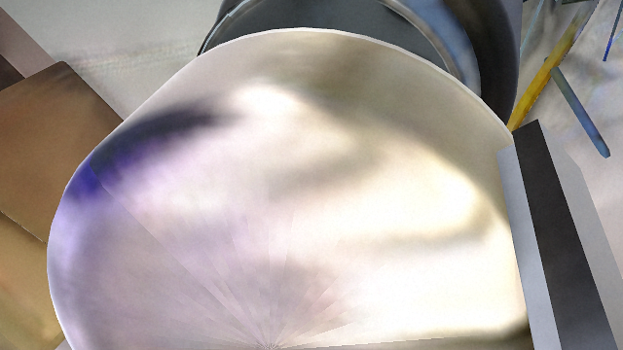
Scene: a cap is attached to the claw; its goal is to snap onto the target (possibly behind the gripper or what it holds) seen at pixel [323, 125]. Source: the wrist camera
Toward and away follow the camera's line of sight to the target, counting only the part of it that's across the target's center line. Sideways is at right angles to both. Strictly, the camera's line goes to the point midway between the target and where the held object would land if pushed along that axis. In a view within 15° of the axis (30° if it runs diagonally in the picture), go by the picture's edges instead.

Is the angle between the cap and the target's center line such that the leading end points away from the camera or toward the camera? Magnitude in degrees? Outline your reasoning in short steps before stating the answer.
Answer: Leading end at x=325, y=230
20 mm back along its center line: x=287, y=312
If it were straight, that would be at x=289, y=301
The difference has a component of 11.0 px away from the camera
At about 5.66 px/mm, that's 11.0 / 5.66 = 1.9 mm
Its back end leans asin(1.9 / 20) = 5° that way, so its leading end points toward the camera
Answer: Toward, 5 degrees
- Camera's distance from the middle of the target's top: 14.8 cm
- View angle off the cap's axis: 39 degrees
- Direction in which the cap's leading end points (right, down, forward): [0.28, -0.51, 0.82]
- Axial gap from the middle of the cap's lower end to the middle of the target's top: 33.5 mm
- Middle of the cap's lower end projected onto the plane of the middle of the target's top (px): x=366, y=149
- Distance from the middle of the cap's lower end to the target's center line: 9.7 mm
